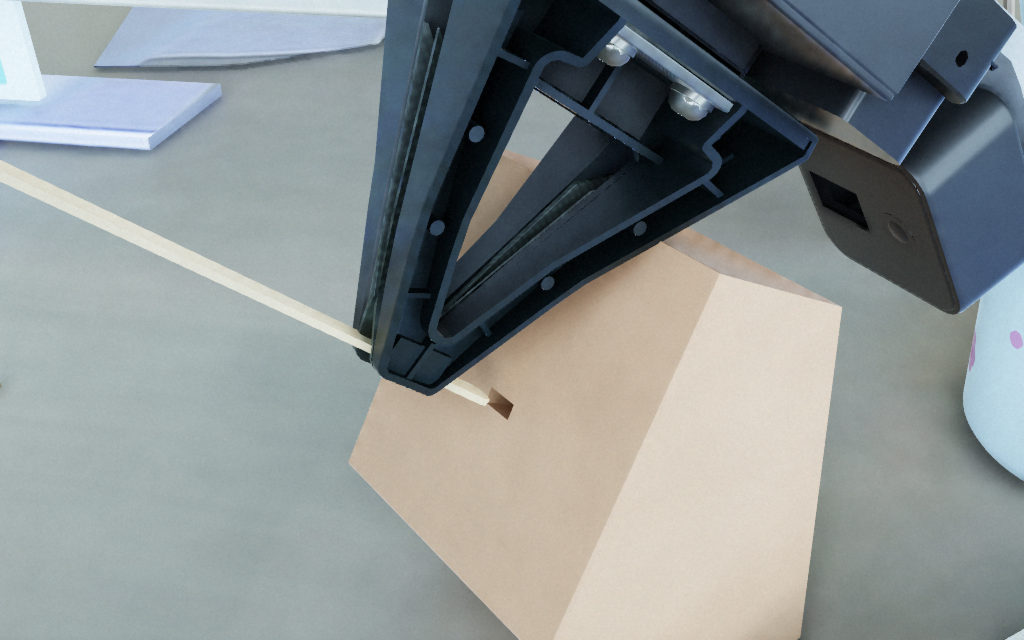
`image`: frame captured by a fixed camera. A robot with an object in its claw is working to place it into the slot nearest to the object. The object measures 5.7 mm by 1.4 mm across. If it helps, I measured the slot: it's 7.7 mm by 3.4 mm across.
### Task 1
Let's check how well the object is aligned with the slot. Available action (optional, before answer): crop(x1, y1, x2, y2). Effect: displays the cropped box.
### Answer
crop(460, 340, 570, 450)
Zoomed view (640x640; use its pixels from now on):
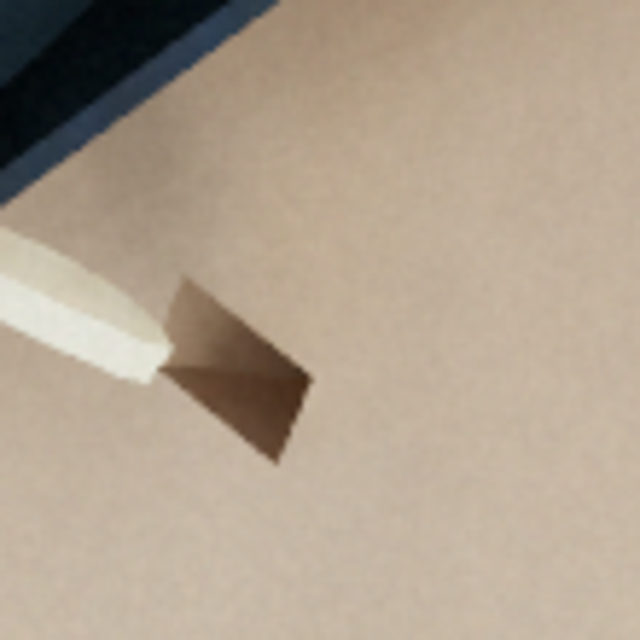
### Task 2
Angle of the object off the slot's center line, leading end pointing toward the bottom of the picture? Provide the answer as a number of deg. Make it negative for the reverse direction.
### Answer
14.3
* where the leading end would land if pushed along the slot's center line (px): (270, 358)
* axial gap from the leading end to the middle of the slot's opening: 5.6 mm
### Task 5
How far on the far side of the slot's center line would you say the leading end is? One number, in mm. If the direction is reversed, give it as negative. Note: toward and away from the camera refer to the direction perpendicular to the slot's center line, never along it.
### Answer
-2.0
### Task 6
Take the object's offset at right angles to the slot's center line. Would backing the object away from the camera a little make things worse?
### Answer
No
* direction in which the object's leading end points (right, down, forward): [0.70, 0.38, 0.60]
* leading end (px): (149, 343)
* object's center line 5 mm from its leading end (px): (39, 291)
